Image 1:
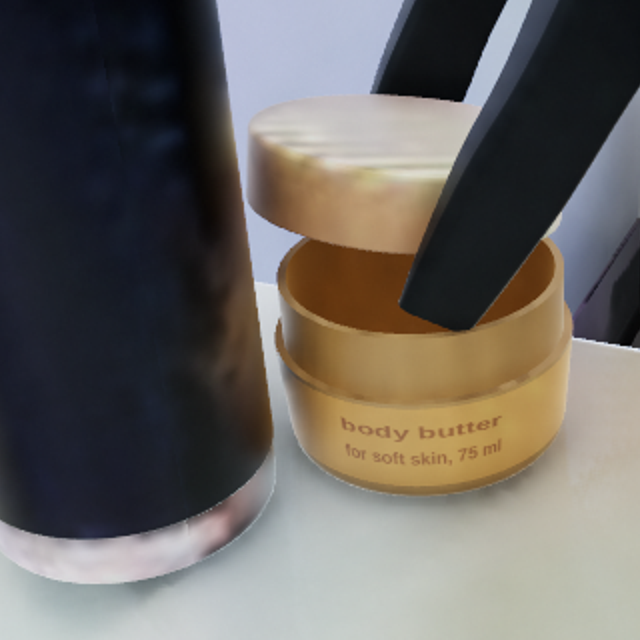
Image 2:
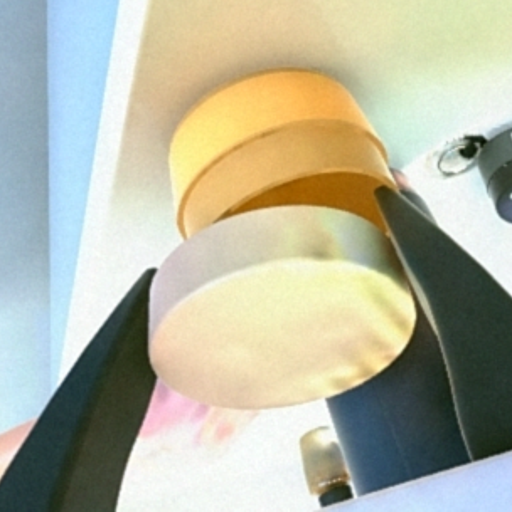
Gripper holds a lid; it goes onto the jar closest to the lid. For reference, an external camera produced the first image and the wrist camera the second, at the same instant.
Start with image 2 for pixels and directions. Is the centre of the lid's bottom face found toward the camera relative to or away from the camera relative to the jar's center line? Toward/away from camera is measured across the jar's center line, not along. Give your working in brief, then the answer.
Image 2: leading end at (277, 287), jar at (301, 238)
Image 1: leading end at (405, 204), jar at (421, 266)
Let g be the gap along the axis, d the offset away from image 2's camera, and s the offset to the right in image 2
s ≈ -11.4 mm
In image 2 it looks 10.2 mm out along the axis: 0.87 g + 0.49 d + 0.02 s = 10.2
In image 1 it looks -2.7 mm across the axis (right is positive): -1.0 d + 0.01 s = -2.7
Solving: g = 10.5 mm, d = 2.6 mm
So: Away
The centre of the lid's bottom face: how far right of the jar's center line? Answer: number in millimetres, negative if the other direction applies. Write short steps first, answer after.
Leading end at (277, 287), jar at (301, 238)
Gap along the axis ≈ 10.5 mm
Pushed straight on, it lands at (267, 256)
Its miss has a component of 38.2 px left
Scale that way ≈ 3.35 px/mm
Offset = 38.2 / 3.35 = 11.4 mm
So: -11.4
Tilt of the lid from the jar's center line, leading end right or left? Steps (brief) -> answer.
Leading end at (277, 287)
10 mm back along its center line: (281, 319)
If it were straight, that would be at (287, 320)
The difference has a component of 4.9 px left
At about 3.63 px/mm, that's 4.9 / 3.63 = 1.3 mm
Its tail end leans asin(1.3 / 10) = 7° that way, so its leading end points right
So: Right
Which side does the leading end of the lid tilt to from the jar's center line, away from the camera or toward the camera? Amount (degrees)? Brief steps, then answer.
If it were straight, the lid would be seen about 64° from end-on
It's seen about 57° from end-on
Its tail end leans 64 - 57 = 7° toward the camera, so its leading end points away from the camera
So: Away, 7 degrees
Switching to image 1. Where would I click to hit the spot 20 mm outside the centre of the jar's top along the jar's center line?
(416, 185)
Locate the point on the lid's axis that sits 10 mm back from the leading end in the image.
(408, 162)
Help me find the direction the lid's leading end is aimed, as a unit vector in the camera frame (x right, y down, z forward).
[-0.11, 0.92, 0.39]
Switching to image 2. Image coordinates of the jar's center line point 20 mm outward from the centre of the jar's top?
(323, 300)
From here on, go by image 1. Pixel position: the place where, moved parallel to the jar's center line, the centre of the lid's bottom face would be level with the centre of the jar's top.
(408, 244)
